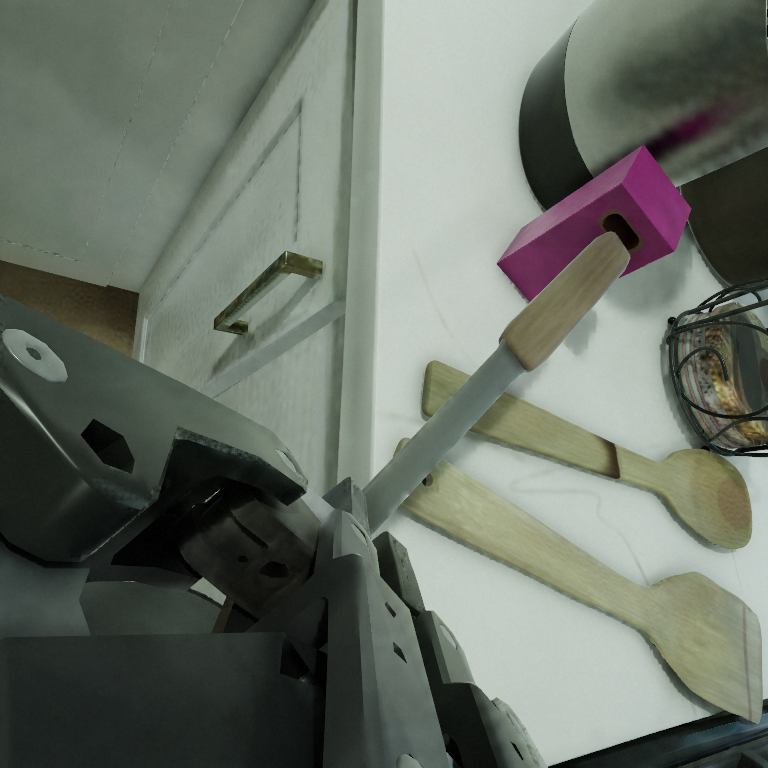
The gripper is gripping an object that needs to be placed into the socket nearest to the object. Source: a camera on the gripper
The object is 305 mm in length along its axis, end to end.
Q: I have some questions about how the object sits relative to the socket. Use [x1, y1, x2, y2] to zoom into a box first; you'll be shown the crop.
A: [520, 170, 720, 370]
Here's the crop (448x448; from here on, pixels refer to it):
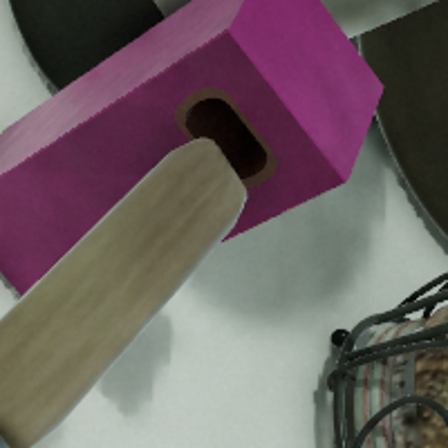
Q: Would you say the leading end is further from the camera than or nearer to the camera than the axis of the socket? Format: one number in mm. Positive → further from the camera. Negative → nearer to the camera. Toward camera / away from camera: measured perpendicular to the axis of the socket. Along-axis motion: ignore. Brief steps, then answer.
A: Leading end at (218, 170), socket at (225, 139)
Gap along the axis ≈ 15.6 mm
Pushed straight in, it lands at (238, 131)
Its miss has a component of 11.6 px nearer to the camera
Scale that way ≈ 4.35 px/mm
Offset = 11.6 / 4.35 = 2.7 mm
=> -2.7
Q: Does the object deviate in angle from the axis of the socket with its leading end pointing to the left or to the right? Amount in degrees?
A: Right, 9°
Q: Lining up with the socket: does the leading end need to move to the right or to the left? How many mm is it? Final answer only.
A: Left, 1.6 mm
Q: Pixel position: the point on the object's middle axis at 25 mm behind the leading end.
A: (167, 224)
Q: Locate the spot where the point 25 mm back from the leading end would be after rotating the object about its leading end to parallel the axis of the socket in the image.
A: (184, 239)
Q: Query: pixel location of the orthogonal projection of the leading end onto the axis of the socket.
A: (205, 178)
